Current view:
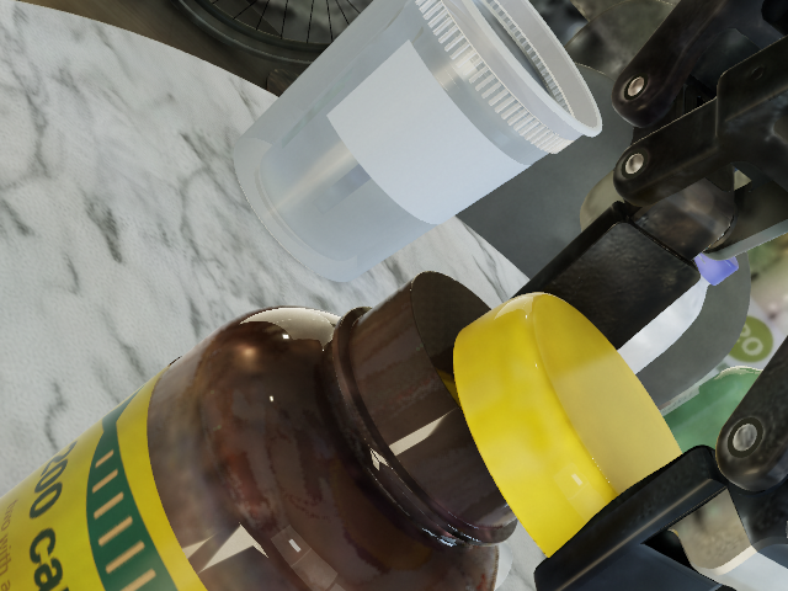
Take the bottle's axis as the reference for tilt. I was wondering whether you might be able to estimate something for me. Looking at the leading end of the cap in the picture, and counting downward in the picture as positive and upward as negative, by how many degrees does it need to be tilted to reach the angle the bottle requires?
+2.2°
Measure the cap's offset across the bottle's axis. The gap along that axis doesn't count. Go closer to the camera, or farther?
Farther.
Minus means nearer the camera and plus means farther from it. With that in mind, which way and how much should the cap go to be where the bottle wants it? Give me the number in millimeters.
+18.1 mm
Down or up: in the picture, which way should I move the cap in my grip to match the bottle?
up
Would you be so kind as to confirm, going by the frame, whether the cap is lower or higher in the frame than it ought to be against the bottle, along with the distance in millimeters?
Lower, 18.8 mm
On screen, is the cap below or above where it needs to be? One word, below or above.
below
